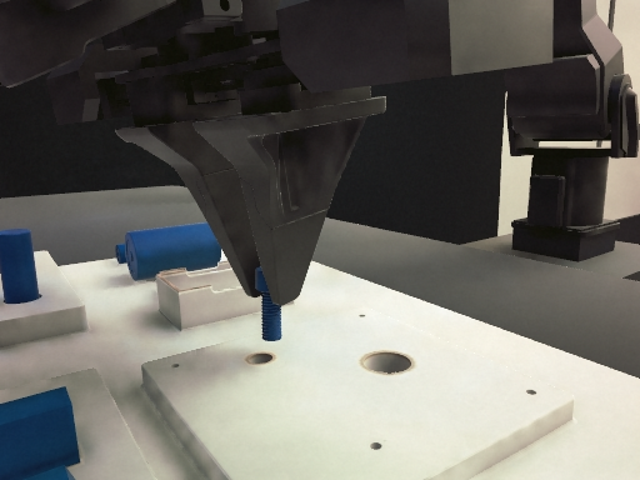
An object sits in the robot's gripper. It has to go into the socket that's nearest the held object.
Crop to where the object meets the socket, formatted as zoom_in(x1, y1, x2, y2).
zoom_in(200, 260, 330, 390)
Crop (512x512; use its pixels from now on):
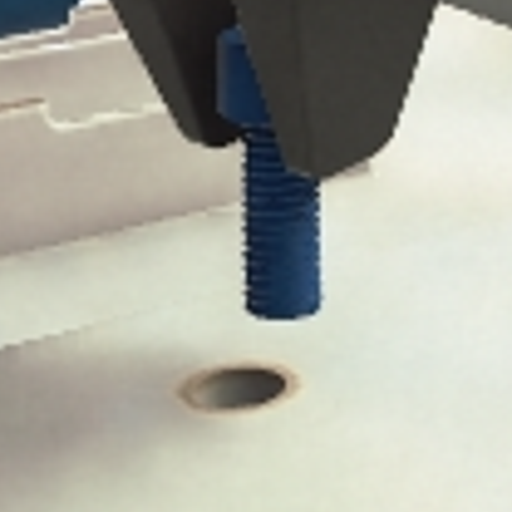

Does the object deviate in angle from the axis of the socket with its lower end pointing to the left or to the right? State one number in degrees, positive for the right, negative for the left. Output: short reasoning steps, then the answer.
Lower end at x=283, y=308
10 mm back along its center line: x=283, y=212
If it were straight, that would be at x=279, y=213
The difference has a component of 3.6 px to the right
At about 10.23 px/mm, that's 3.6 / 10.23 = 0.4 mm
Its back end leans asin(0.4 / 10) = 2° that way, so its lower end points to the left
Answer: -2

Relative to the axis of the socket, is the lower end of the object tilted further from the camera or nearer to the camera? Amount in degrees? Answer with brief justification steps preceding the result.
Lower end at x=283, y=308
10 mm back along its center line: x=283, y=212
If it were straight, that would be at x=279, y=213
The difference has a component of 1.2 px further from the camera
At about 3.54 px/mm, that's 1.2 / 3.54 = 0.3 mm
Its back end leans asin(0.3 / 10) = 2° that way, so its lower end points nearer to the camera
Answer: 2° nearer

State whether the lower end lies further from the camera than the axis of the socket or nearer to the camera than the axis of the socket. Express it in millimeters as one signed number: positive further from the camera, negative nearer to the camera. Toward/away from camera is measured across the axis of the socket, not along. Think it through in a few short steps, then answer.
Lower end at x=283, y=308, socket at x=239, y=387
Gap along the axis ≈ 7.5 mm
Pushed straight in, it lands at x=286, y=378
Its miss has a component of 5.1 px further from the camera
Scale that way ≈ 4.32 px/mm
Offset = 5.1 / 4.32 = 1.2 mm
Answer: 1.2

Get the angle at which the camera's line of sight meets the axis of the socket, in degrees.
65

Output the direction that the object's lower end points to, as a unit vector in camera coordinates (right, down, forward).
[-0.01, 0.99, 0.17]
